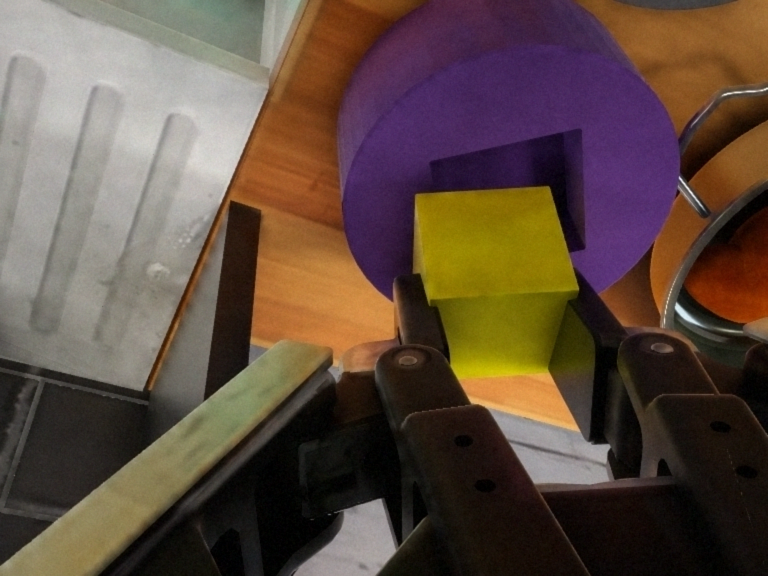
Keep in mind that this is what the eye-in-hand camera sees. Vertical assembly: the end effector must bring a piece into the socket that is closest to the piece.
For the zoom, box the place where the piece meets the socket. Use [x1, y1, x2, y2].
[300, 30, 710, 440]
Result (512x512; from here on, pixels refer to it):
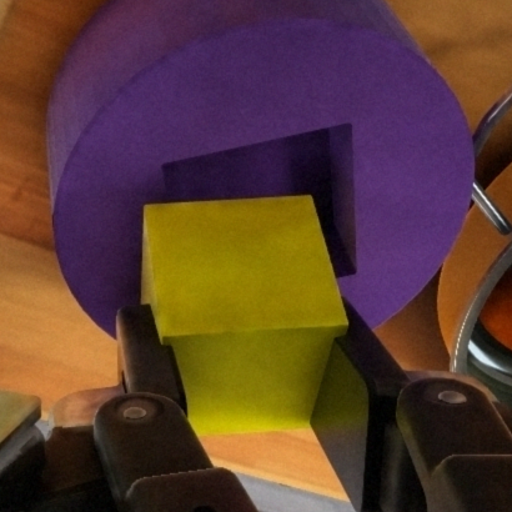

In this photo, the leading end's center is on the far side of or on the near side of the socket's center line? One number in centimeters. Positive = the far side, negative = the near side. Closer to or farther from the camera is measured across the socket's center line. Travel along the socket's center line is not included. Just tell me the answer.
0.20

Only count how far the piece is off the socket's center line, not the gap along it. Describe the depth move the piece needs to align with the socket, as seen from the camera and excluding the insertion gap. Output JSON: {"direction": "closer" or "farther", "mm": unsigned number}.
{"direction": "closer", "mm": 2.0}

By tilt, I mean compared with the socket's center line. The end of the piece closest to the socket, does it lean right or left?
It leans right.

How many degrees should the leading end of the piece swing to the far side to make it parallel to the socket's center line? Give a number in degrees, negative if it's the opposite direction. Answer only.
10.0

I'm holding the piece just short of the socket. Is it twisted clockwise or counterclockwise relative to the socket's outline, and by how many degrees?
Clockwise, 10.0 degrees.
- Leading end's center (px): [220, 257]
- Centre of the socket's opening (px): [264, 222]
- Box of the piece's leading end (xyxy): [140, 194, 312, 313]
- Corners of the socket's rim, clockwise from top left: [160, 163], [351, 122], [356, 274], [187, 309]
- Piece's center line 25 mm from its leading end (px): [242, 369]
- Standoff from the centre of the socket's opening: 0.34 cm
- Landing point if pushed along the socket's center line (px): [217, 246]
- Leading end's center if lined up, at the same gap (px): [268, 233]
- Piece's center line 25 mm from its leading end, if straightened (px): [247, 350]
